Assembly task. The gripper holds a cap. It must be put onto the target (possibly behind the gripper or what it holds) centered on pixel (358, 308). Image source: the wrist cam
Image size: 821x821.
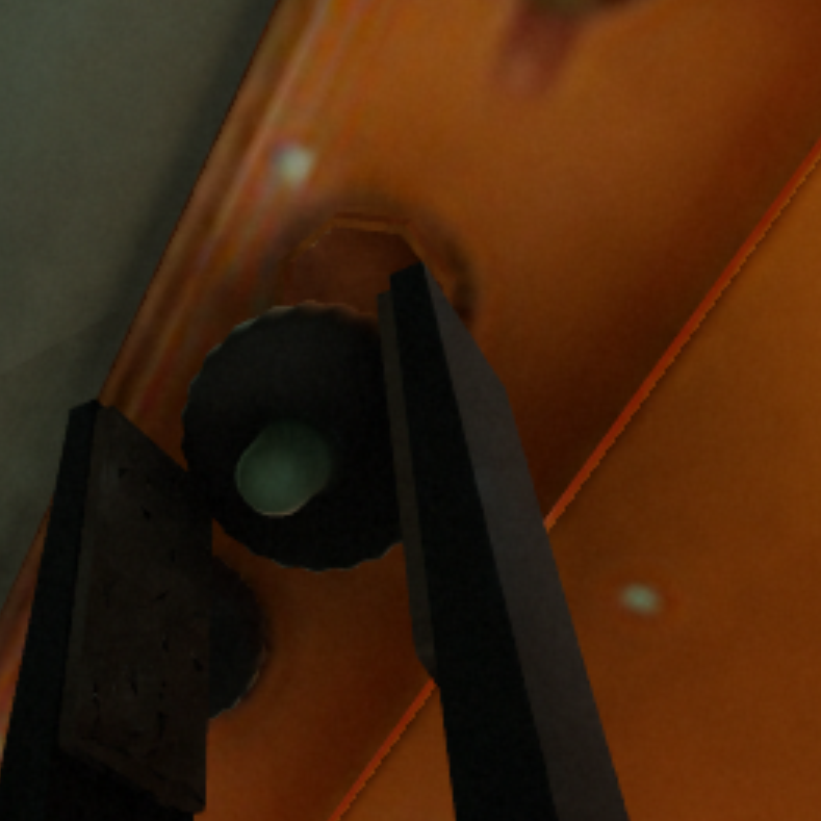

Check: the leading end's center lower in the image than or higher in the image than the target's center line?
Lower
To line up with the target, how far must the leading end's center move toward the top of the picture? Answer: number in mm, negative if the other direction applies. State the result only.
+9.2
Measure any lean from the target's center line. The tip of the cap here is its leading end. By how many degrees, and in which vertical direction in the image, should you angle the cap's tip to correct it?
3° up
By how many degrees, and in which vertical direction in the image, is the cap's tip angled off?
3° down
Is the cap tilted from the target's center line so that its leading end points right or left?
Right
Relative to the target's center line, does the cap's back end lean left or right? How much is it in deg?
Left, 2 degrees
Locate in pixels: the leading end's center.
(322,429)
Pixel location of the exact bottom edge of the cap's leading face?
(316,551)
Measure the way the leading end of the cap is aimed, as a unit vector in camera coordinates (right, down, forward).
[0.35, -0.25, 0.90]
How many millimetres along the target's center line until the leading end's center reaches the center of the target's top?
33.2 mm
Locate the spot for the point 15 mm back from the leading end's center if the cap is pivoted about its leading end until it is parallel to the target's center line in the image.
(294,468)
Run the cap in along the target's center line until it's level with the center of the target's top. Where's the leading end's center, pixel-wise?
(367,363)
